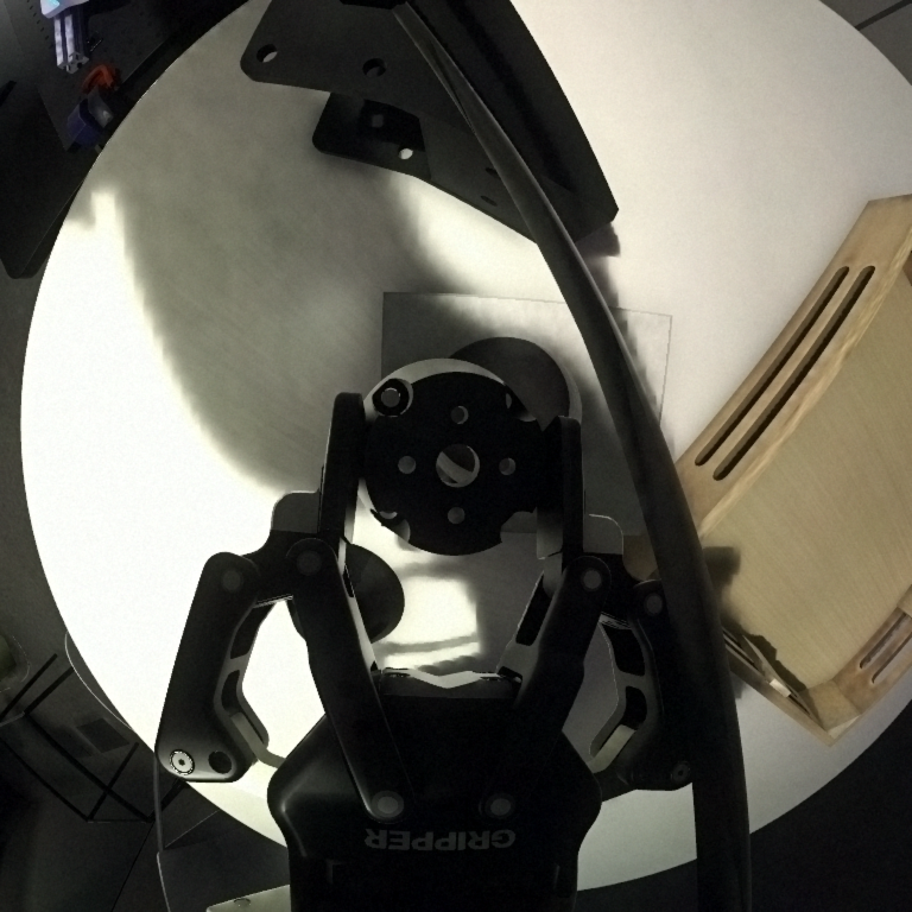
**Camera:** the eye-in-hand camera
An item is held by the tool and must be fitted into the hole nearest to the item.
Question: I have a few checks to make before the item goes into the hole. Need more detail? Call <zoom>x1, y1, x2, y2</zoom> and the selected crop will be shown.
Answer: <zoom>210, 150, 690, 630</zoom>
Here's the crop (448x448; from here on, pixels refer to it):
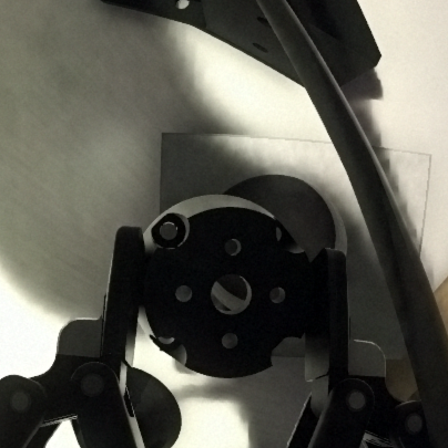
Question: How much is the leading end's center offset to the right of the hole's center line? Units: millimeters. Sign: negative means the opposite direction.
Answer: -22.5
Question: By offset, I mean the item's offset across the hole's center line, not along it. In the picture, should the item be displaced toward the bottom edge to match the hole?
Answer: No
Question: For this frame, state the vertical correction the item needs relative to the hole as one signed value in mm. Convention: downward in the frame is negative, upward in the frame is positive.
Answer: +5.0 mm
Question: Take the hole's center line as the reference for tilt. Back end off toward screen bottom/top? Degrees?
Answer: Toward screen top, 12°
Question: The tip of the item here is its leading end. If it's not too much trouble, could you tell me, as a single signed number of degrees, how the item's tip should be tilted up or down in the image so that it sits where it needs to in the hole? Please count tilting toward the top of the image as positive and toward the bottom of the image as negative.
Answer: +12°
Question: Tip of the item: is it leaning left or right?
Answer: Left.
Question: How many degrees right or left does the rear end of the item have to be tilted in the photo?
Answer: 8° left.
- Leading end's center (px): [217, 282]
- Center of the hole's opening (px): [273, 250]
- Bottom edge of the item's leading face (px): [220, 367]
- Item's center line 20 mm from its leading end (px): [224, 288]
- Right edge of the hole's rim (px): [347, 251]
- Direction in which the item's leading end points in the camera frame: [-0.13, -0.09, 0.99]
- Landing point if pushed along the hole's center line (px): [219, 261]
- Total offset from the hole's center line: 23.0 mm
